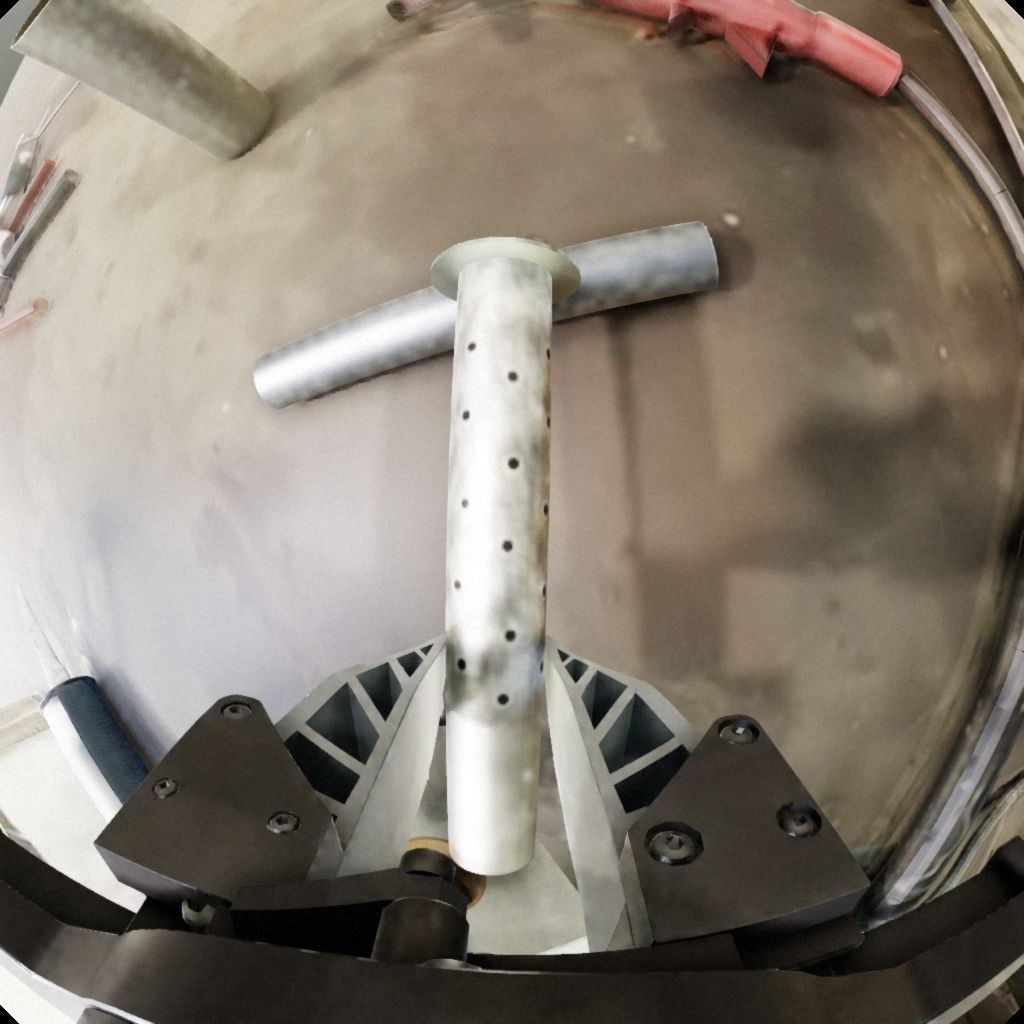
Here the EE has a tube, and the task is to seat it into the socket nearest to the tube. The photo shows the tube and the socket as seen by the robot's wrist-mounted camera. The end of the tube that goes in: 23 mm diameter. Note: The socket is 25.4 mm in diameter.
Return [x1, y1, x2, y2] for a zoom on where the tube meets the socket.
[290, 570, 670, 950]
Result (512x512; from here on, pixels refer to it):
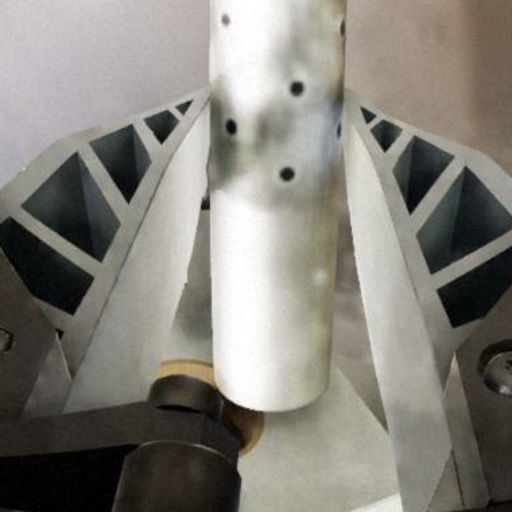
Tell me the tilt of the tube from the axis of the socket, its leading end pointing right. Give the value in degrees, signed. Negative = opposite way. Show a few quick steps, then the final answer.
Leading end at (272, 377)
50 mm back along its center line: (275, 154)
If it were straight, that would be at (337, 184)
The difference has a component of 67.3 px left
At about 5.91 px/mm, that's 67.3 / 5.91 = 11.4 mm
Its back end leans asin(11.4 / 50) = 13° that way, so its leading end points right
=> 13
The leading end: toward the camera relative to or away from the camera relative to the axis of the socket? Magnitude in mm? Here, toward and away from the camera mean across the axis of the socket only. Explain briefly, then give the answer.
Leading end at (272, 377), socket at (193, 409)
Gap along the axis ≈ 5.1 mm
Pushed straight in, it lands at (266, 391)
Its miss has a component of 37.5 px away from the camera
Scale that way ≈ 3.6 px/mm
Offset = 37.5 / 3.6 = 10.4 mm
=> away, 10.4 mm
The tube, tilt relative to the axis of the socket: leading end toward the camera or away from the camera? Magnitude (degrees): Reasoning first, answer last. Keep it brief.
If it were straight, the tube would be seen about 42° from end-on
It's seen about 51° from end-on
Its back end leans 51 - 42 = 9° away from the camera, so its leading end points toward the camera
=> toward, 9 deg
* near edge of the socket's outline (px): (175, 456)
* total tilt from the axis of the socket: 16 deg
